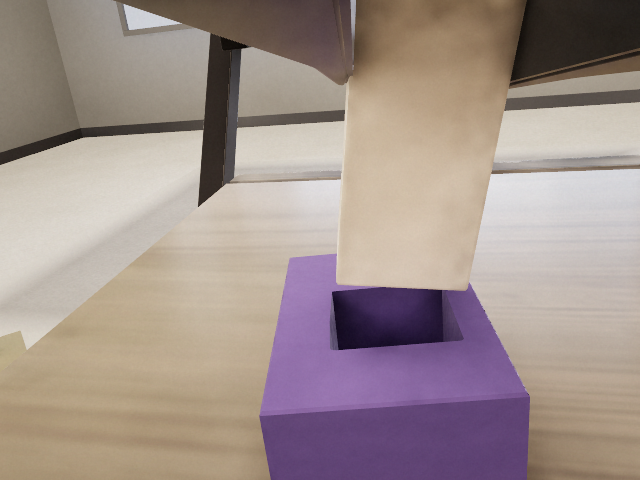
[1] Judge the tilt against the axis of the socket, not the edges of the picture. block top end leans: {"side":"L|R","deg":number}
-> {"side":"R","deg":10}

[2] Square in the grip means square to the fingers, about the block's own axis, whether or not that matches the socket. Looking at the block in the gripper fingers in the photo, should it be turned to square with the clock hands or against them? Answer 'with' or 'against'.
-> against

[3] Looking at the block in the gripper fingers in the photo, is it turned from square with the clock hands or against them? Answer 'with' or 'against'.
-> with

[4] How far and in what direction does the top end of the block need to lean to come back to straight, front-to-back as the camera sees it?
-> 6° away from the camera

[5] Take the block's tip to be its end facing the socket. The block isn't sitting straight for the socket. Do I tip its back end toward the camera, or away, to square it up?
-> Away

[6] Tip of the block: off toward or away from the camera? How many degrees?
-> Away, 6°

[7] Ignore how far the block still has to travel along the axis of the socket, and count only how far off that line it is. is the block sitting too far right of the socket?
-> yes
